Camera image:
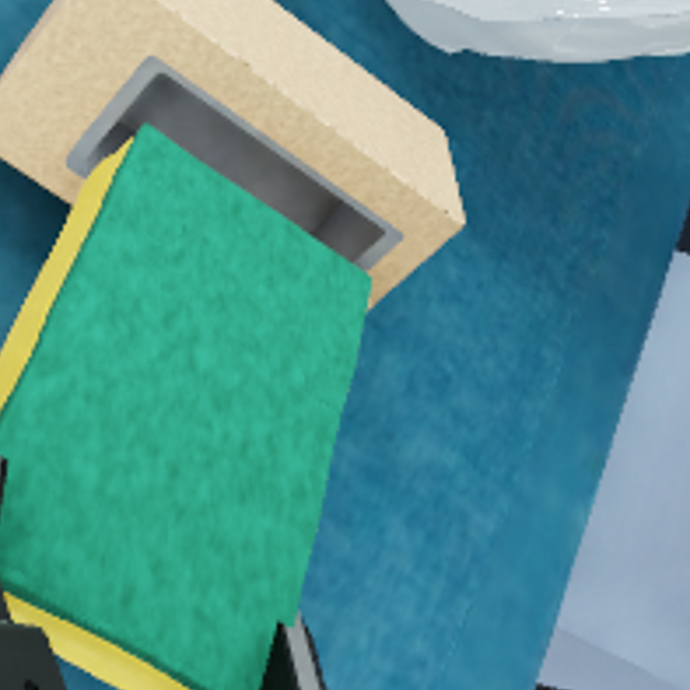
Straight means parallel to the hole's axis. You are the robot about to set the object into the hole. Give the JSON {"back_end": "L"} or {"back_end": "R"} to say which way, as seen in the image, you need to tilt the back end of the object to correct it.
{"back_end": "R"}
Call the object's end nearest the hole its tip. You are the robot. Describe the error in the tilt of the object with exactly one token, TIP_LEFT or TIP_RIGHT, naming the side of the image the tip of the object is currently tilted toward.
TIP_RIGHT
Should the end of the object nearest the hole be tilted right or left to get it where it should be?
left
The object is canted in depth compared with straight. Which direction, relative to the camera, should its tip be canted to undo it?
Away from the camera
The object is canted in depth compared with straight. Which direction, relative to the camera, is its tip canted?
Toward the camera
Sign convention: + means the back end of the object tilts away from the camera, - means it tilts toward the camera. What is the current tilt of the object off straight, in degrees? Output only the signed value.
+20
